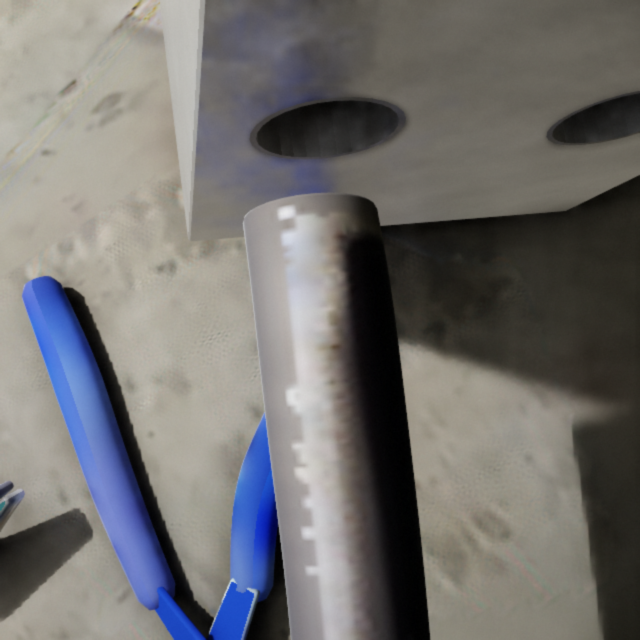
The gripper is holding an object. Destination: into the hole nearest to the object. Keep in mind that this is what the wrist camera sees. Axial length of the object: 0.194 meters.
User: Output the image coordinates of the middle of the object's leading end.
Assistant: (309, 210)
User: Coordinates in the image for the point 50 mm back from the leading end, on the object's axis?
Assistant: (357, 585)
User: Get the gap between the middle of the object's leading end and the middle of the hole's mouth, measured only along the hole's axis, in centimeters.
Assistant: 1.0 cm
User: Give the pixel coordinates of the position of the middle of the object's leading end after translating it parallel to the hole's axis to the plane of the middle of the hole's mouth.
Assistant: (299, 140)
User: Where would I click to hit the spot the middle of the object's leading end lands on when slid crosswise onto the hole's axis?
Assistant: (338, 203)
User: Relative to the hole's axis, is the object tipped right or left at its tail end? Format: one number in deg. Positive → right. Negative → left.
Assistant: -1
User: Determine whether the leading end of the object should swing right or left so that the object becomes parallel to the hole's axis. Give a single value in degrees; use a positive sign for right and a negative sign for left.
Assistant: -1
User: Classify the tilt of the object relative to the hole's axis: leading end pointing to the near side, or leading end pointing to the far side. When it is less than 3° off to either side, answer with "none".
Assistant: none
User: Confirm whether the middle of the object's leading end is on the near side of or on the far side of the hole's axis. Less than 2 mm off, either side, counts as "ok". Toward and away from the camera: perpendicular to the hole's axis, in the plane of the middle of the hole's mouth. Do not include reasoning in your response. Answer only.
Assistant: ok
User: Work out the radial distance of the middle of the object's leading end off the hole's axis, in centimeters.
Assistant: 0.4 cm
